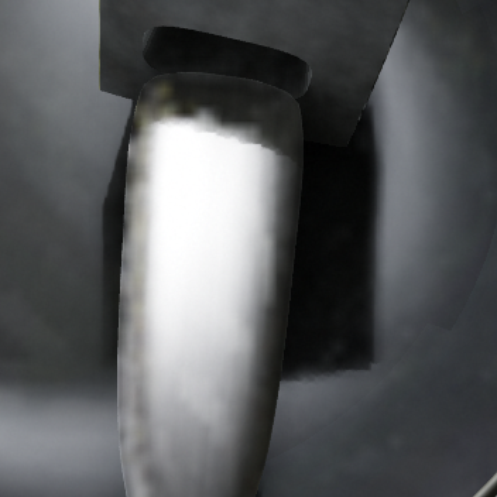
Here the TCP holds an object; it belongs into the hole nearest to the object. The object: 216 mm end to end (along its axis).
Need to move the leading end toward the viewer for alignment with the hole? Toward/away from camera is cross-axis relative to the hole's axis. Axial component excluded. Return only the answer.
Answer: yes
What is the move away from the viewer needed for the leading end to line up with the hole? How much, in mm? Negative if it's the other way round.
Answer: -2
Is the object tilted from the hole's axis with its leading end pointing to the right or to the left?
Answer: left
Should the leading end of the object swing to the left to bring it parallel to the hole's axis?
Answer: no
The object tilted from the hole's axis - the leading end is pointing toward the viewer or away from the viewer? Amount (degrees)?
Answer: toward, 3 deg
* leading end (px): (222, 80)
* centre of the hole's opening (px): (225, 65)
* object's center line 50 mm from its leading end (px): (192, 443)
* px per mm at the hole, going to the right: 6.9
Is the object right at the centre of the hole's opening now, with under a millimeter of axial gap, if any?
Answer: yes
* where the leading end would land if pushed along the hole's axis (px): (223, 76)
